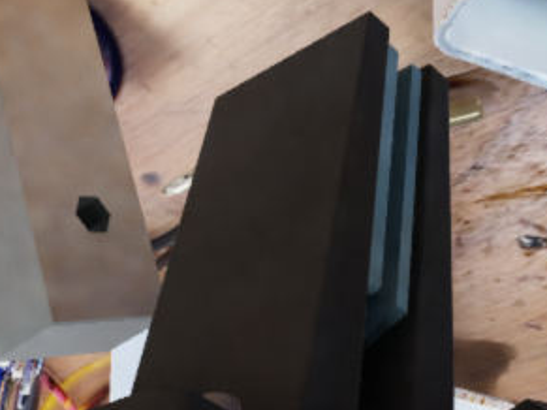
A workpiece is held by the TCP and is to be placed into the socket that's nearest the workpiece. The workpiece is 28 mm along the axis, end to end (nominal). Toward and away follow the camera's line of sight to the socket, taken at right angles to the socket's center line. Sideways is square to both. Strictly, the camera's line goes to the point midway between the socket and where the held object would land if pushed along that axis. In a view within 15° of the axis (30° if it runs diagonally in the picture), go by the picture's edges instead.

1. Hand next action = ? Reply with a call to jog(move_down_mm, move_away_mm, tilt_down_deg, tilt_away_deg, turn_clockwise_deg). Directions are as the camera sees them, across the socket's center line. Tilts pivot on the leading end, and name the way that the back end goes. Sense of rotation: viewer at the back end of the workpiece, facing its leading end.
jog(-3.9, 4.4, -5, 0, 0)
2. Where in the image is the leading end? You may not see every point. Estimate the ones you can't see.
[163, 192]
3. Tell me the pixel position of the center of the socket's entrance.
[93, 214]
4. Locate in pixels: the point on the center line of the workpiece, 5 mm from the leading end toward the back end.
[183, 182]
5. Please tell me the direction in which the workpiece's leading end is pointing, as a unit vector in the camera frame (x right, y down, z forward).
[-0.68, 0.35, 0.64]
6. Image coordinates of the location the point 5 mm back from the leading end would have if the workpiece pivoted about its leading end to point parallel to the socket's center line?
[182, 180]
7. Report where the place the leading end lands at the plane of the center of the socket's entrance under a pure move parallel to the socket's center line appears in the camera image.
[90, 243]
